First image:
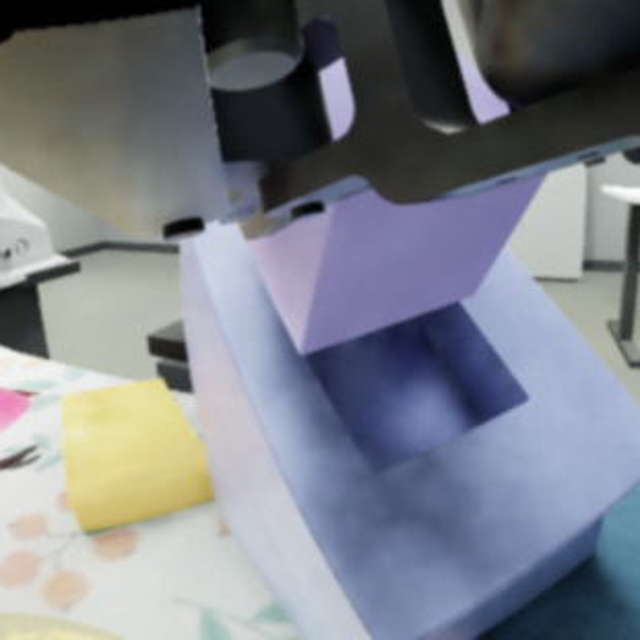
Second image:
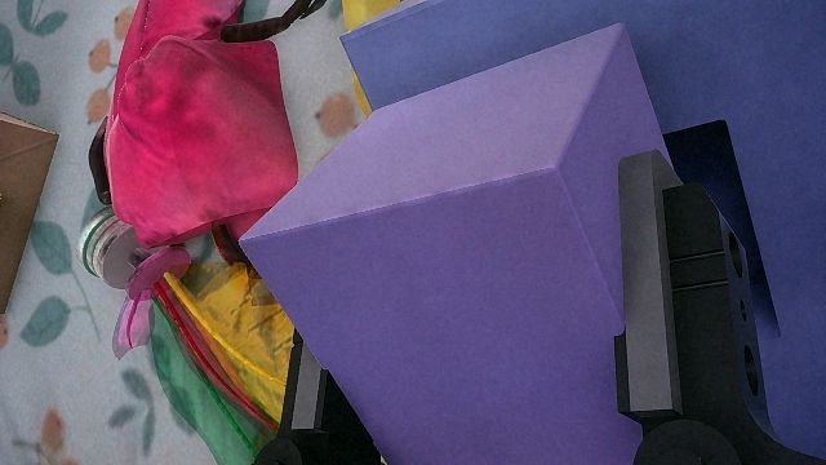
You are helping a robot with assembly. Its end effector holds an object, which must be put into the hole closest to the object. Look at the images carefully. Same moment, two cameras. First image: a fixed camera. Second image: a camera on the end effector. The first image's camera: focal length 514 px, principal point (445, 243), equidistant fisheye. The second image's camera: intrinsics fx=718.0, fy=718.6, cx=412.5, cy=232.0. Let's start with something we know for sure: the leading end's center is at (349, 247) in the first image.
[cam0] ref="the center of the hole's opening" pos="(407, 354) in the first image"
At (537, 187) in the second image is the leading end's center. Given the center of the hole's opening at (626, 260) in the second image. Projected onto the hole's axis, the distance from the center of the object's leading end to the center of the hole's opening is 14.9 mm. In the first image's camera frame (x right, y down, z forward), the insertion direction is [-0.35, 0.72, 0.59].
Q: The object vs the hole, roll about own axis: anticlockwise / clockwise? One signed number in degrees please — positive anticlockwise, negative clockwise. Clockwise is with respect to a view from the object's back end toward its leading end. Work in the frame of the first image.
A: 1

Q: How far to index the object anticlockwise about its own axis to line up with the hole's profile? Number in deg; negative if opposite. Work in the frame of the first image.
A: -1

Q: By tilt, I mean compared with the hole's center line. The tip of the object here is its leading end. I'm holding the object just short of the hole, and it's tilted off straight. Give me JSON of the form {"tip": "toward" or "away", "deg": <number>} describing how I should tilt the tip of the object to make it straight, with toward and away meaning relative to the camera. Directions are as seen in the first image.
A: {"tip": "toward", "deg": 6}

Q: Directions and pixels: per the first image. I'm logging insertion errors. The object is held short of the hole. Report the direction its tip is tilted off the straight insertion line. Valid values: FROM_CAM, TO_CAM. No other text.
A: FROM_CAM

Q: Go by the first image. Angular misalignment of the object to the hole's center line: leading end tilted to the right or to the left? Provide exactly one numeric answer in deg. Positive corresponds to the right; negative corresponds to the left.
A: 0

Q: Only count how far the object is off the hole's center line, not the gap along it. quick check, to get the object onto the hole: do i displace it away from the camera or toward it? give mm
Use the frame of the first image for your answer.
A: toward the camera, 14.1 mm

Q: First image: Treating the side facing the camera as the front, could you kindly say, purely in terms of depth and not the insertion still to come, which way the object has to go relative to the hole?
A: Toward the front
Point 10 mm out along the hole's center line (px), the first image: (419, 332)
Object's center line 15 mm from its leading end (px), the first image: (361, 207)
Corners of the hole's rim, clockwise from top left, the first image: (277, 300), (435, 268), (533, 400), (368, 475)
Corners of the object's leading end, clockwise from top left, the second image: (374, 109), (623, 19), (712, 271), (476, 306)
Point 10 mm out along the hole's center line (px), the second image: (621, 283)
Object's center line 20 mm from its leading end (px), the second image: (509, 243)
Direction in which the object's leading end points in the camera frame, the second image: [0.38, -0.54, 0.75]
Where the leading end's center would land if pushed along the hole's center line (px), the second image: (552, 158)
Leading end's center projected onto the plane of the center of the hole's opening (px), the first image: (337, 285)

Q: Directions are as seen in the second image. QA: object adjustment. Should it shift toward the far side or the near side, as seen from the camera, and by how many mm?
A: Far side, 18.2 mm

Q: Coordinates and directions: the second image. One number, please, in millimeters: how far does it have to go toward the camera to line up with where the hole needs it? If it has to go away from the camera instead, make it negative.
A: -18.2 mm

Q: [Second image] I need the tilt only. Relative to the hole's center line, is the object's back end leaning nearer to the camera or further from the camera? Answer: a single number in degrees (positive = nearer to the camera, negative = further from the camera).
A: -6

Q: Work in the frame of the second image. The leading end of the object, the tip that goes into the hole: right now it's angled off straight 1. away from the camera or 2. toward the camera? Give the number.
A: 2
